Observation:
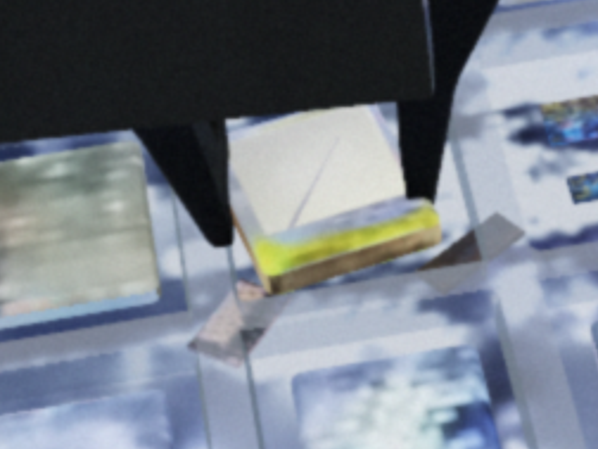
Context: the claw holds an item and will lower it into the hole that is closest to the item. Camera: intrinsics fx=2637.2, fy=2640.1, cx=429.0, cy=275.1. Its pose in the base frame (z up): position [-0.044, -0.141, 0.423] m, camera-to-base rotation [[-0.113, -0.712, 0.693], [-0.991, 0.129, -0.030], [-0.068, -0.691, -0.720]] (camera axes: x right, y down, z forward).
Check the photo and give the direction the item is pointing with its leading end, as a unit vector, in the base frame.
[-0.06, -0.01, -1.00]
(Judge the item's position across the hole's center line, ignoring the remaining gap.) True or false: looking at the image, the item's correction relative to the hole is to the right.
True
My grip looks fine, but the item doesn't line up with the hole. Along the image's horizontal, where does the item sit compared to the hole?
To the left of it.
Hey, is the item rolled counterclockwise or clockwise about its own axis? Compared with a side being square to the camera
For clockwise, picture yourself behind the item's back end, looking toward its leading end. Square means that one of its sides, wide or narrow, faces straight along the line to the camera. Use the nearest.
counterclockwise
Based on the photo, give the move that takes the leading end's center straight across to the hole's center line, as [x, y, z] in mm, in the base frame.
[8.4, -3.0, 0.0]
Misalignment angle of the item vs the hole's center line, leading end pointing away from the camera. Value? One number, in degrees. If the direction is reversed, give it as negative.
-3
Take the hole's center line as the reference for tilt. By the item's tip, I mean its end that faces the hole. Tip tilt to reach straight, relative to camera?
3° away from the camera.
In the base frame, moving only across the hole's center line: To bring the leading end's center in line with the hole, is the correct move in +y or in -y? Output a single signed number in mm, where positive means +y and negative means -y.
-3
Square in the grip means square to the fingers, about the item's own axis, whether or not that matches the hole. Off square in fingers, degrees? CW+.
-17°
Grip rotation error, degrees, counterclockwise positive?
+17°
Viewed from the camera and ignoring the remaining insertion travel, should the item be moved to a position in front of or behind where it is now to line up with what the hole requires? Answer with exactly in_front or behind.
behind
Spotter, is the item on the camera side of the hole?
Yes
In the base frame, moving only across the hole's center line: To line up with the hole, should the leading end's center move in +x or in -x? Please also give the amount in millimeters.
8 mm +x
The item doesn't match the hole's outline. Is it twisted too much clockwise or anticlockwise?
anticlockwise
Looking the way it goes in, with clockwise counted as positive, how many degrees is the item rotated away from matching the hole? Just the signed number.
-11
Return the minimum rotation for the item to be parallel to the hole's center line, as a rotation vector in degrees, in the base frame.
[1, -3, 0]
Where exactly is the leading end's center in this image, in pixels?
x=322, y=205
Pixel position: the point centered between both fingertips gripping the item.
x=321, y=205
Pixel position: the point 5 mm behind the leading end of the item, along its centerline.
x=318, y=178
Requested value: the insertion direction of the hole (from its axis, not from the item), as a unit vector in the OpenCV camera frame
[0.07, 0.69, 0.72]
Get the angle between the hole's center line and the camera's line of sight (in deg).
46
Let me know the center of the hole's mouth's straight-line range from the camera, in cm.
38.8 cm
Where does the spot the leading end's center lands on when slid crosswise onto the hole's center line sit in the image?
x=338, y=162
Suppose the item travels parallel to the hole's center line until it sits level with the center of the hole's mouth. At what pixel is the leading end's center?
x=323, y=212
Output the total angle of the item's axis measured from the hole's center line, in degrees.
4
